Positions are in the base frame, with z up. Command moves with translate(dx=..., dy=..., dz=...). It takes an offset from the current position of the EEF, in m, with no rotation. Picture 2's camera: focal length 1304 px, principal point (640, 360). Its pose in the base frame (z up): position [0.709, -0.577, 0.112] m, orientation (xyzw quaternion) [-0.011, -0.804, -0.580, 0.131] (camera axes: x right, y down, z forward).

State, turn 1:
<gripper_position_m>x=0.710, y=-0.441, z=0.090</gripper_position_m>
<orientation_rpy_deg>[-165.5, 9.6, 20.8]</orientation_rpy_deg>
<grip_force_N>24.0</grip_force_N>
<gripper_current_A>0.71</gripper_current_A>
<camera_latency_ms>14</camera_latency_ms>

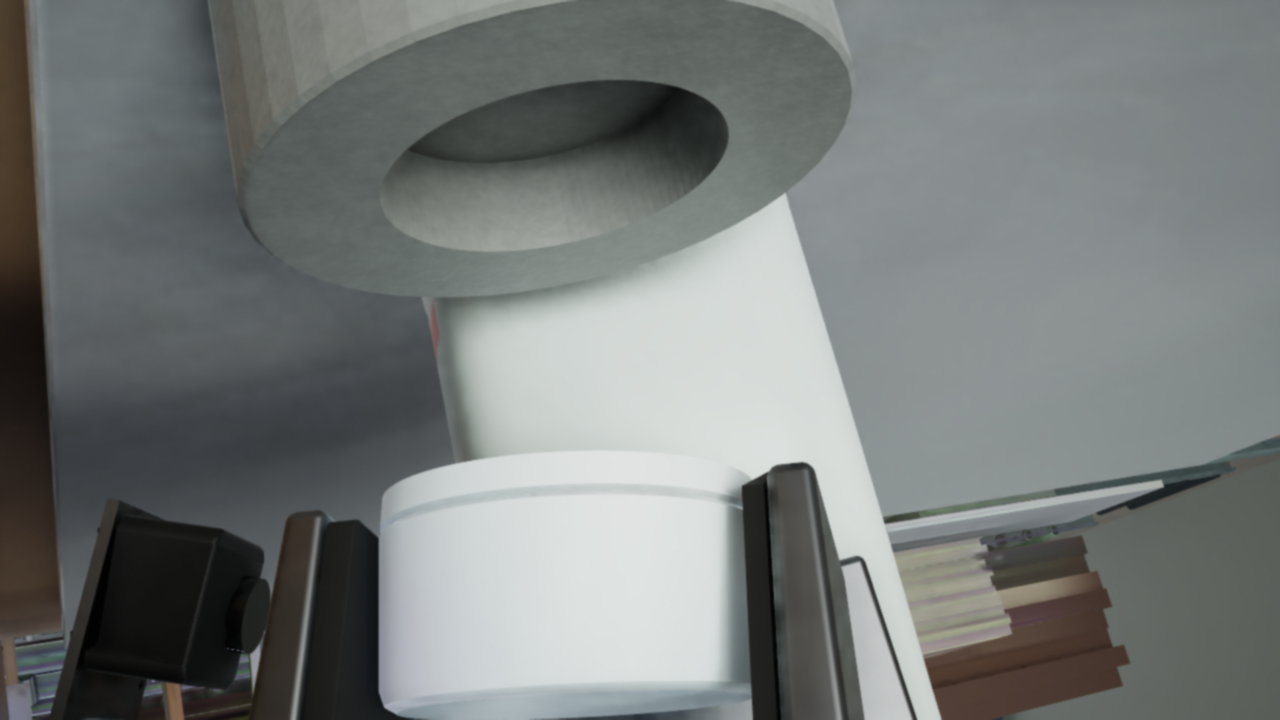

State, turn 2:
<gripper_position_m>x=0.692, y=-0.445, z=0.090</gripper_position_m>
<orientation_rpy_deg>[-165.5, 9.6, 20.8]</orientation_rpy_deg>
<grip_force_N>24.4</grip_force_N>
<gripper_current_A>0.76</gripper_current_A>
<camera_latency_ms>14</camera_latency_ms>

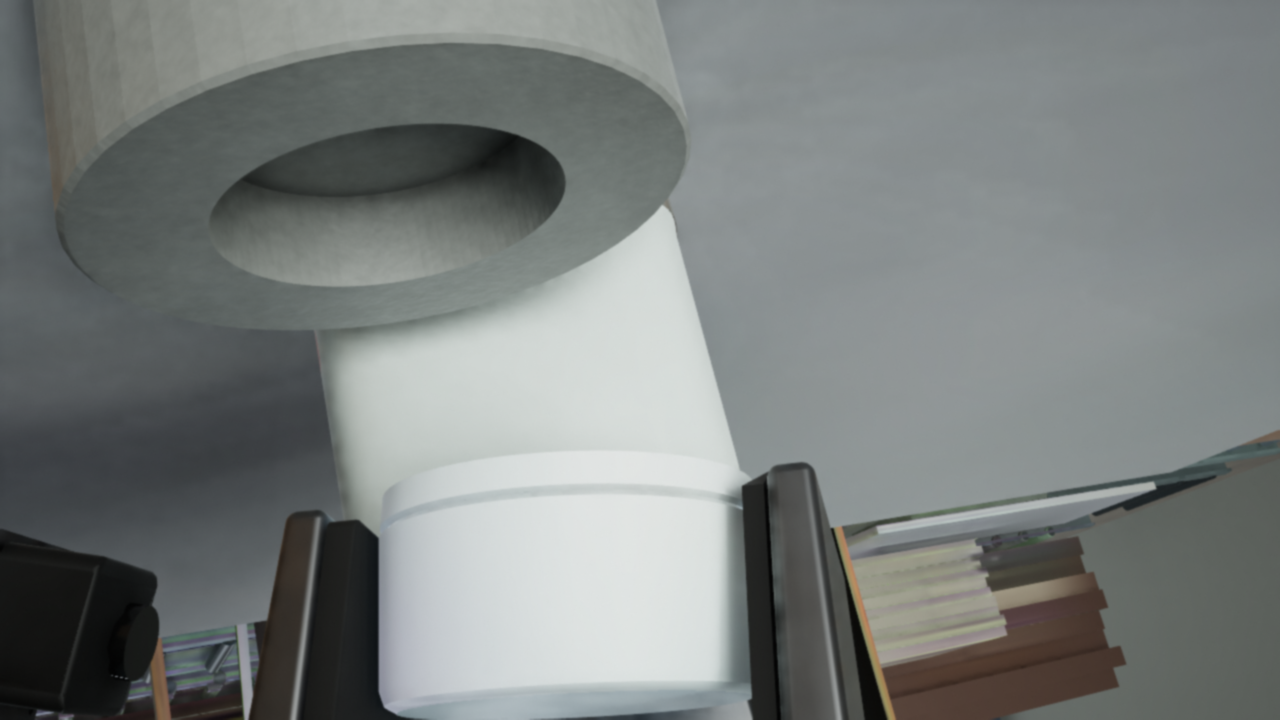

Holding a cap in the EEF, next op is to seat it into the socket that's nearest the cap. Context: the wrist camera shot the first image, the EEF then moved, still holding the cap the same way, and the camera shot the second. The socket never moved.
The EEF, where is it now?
x=0.692, y=-0.445, z=0.090
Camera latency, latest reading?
14 ms
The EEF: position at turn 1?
x=0.710, y=-0.441, z=0.090
